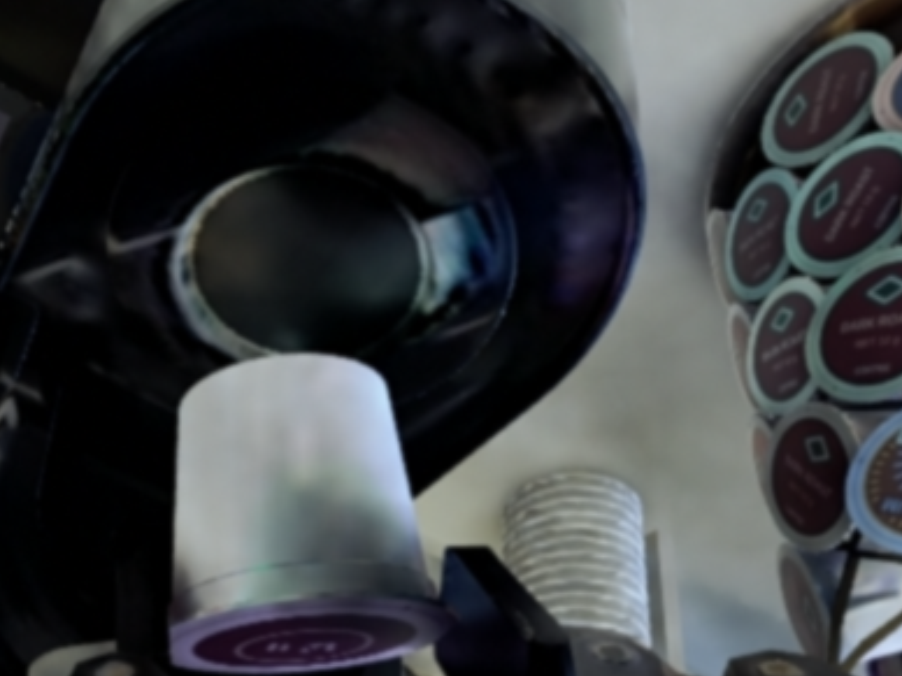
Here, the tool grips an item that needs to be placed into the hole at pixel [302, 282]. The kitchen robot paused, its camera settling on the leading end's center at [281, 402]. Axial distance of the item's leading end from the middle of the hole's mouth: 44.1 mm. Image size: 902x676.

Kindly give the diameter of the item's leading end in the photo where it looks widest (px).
208 px
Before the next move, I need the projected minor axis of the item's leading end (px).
94 px
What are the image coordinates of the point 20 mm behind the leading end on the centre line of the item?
[291, 507]
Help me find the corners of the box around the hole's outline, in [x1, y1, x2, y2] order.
[175, 165, 434, 376]
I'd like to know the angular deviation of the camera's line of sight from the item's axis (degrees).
63°
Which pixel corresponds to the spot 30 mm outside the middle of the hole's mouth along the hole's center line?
[284, 384]
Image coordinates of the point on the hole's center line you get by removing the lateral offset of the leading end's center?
[274, 439]
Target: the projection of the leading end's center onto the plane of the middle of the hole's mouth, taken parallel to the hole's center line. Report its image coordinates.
[309, 243]
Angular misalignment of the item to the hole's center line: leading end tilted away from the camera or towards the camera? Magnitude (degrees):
towards, 16°
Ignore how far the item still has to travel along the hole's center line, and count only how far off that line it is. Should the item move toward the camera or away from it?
away
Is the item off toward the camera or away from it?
toward
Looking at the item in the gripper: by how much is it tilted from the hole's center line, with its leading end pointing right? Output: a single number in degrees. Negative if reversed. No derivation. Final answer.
-14
